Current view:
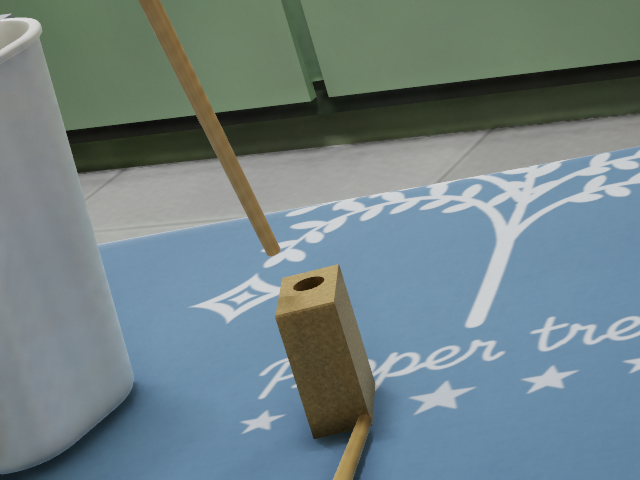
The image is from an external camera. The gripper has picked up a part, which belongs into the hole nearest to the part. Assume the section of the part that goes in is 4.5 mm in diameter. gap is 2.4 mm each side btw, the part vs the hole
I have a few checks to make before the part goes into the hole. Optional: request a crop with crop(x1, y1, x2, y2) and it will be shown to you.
crop(200, 150, 390, 340)
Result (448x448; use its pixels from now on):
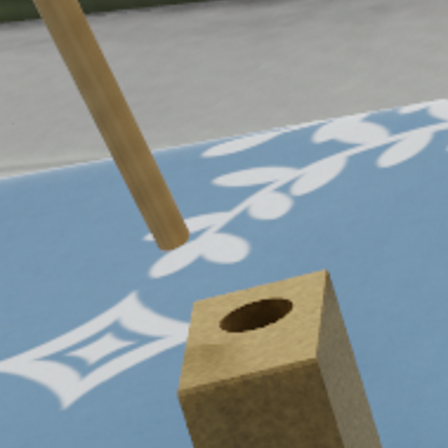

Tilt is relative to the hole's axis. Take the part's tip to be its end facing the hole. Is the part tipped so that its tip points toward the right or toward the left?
Its tip points toward the right.

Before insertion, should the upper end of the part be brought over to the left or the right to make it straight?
right

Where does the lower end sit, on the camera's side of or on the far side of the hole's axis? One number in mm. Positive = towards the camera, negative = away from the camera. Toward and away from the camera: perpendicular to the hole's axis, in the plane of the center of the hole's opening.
+3.0

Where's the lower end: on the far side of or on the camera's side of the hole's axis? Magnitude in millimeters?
camera's side, 3.0 mm

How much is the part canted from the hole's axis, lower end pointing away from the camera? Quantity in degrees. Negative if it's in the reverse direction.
+2

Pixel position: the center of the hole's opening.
[256, 315]

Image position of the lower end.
[175, 243]

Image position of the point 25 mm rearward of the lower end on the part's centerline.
[87, 65]

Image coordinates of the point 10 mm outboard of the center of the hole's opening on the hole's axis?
[233, 240]

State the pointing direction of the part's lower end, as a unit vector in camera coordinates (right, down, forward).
[0.41, 0.83, 0.37]

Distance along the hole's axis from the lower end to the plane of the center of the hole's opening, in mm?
12.8 mm

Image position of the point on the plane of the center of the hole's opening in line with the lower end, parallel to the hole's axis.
[206, 340]

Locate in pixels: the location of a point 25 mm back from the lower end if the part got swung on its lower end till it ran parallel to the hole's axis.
[115, 51]
